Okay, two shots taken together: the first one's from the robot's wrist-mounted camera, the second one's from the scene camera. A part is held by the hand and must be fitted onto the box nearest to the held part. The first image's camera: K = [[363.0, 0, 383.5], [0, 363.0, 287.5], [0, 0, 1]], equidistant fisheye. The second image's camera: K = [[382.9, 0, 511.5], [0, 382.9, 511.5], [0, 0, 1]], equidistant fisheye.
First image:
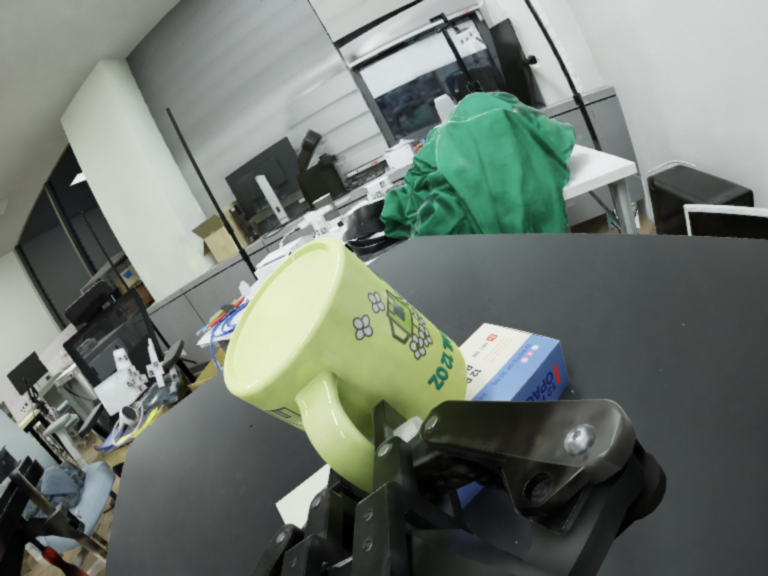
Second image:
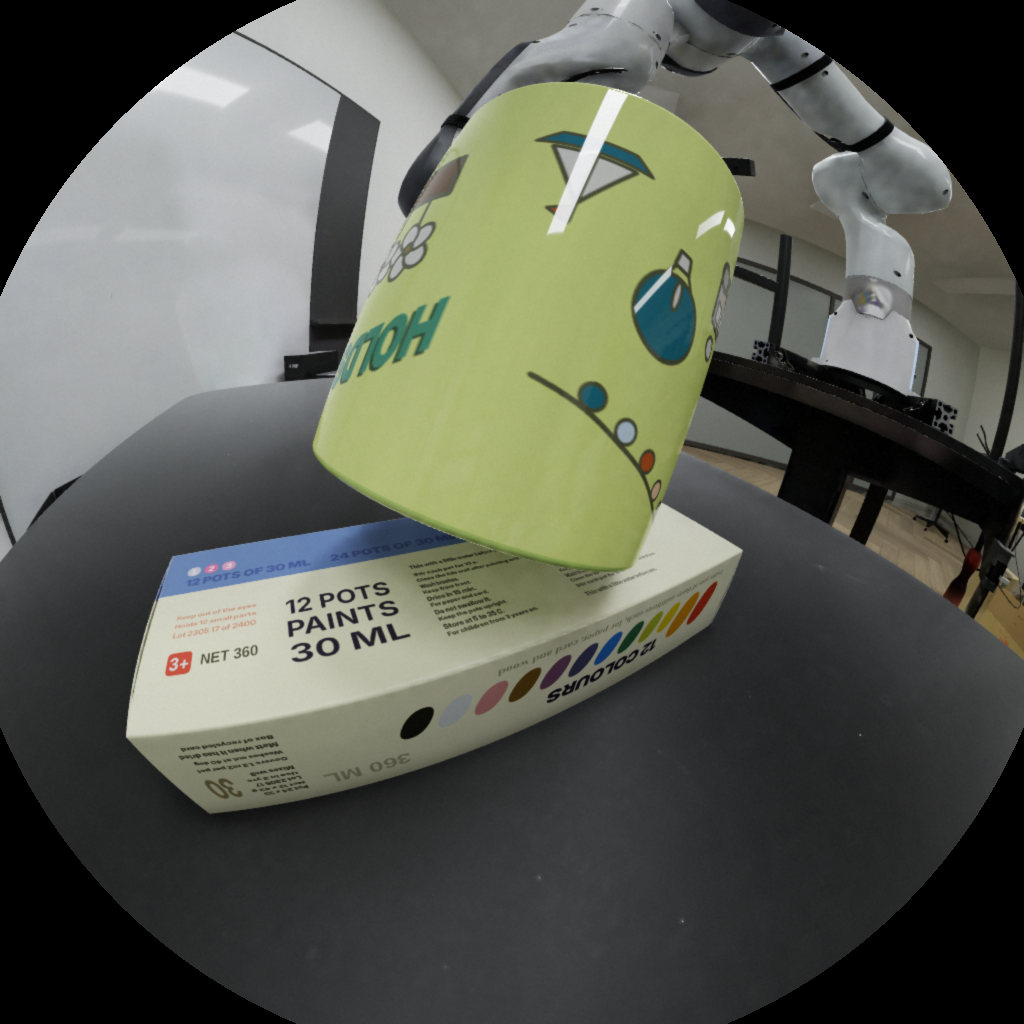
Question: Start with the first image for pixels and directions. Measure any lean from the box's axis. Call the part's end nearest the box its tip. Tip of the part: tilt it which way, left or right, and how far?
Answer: 18° to the left
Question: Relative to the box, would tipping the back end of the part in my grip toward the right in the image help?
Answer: Yes
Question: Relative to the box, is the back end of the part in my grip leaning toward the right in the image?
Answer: No
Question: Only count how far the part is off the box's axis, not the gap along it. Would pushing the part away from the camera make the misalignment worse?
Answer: Yes
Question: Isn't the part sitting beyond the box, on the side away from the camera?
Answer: Yes
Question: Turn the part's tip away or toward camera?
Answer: toward
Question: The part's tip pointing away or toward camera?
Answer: away
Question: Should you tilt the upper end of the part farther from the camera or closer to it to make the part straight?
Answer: farther
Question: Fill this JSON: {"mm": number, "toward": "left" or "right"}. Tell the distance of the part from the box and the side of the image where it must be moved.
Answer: {"mm": 3.7, "toward": "left"}
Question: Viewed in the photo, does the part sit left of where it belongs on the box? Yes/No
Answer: No
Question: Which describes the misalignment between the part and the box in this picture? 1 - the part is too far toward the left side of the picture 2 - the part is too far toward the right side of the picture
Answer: 2
